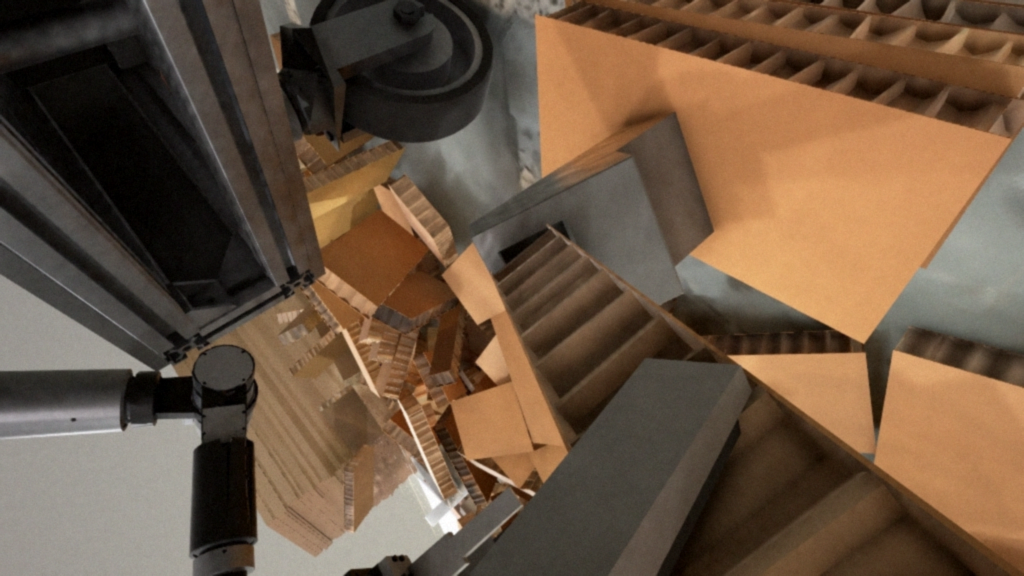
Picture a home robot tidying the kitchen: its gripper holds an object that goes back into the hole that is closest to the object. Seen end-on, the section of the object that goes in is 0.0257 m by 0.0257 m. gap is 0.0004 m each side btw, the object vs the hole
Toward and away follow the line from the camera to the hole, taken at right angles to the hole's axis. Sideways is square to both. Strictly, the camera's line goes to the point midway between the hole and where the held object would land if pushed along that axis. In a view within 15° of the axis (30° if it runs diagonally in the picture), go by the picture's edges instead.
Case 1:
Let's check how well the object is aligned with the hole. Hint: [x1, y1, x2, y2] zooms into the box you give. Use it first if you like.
[400, 200, 680, 480]
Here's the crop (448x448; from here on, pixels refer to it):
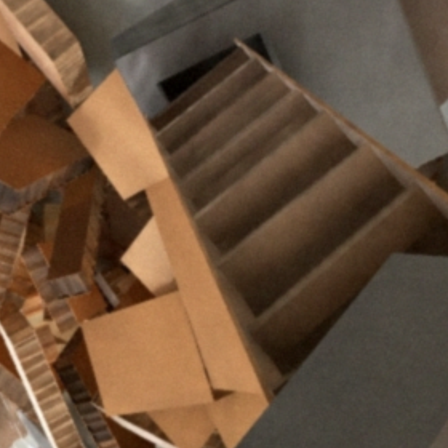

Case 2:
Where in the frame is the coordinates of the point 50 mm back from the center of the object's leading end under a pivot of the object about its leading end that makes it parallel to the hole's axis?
(273, 216)

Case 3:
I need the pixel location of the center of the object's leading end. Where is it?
(224, 120)

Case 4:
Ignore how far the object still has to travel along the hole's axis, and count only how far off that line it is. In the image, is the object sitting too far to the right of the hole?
No

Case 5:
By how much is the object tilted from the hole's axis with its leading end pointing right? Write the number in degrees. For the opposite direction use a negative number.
-4

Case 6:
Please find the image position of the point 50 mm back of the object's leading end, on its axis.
(291, 203)

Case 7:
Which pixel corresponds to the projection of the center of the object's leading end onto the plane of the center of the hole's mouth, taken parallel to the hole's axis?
(221, 113)

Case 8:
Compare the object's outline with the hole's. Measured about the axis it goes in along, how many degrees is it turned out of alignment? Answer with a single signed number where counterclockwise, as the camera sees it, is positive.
+12 degrees

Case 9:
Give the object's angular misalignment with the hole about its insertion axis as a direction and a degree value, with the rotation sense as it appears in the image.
anticlockwise 12 deg

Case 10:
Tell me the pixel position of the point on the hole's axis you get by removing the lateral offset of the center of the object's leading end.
(238, 114)

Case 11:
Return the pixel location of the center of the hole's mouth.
(234, 108)

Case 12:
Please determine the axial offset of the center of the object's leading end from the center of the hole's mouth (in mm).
5 mm

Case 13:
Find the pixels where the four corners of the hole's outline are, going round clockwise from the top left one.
(156, 83), (264, 29), (310, 131), (206, 181)

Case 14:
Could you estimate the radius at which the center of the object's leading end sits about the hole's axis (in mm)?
3 mm
